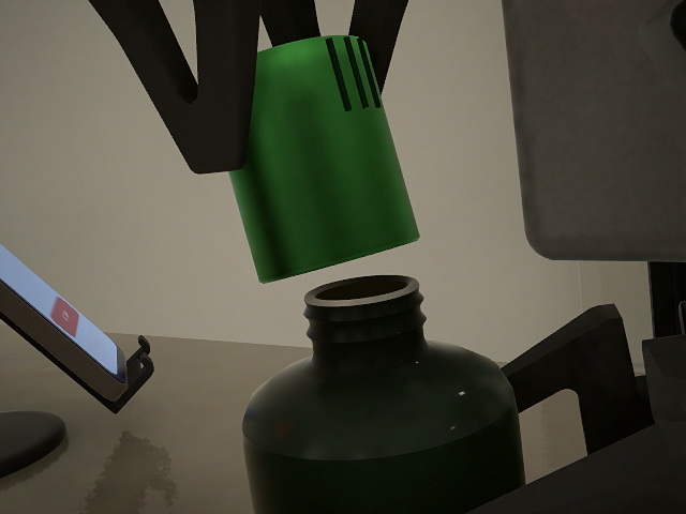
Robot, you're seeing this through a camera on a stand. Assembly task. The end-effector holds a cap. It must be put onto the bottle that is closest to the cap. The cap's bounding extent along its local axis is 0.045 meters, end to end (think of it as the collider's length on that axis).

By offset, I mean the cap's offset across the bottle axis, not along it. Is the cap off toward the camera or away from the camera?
away from the camera

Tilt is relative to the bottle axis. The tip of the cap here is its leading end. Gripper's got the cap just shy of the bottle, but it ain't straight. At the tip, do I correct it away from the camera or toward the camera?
Away

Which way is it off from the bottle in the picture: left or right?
Left

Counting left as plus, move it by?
-4 mm

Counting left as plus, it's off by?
4 mm

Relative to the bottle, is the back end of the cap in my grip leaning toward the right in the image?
No

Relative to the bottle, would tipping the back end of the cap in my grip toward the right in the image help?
Yes
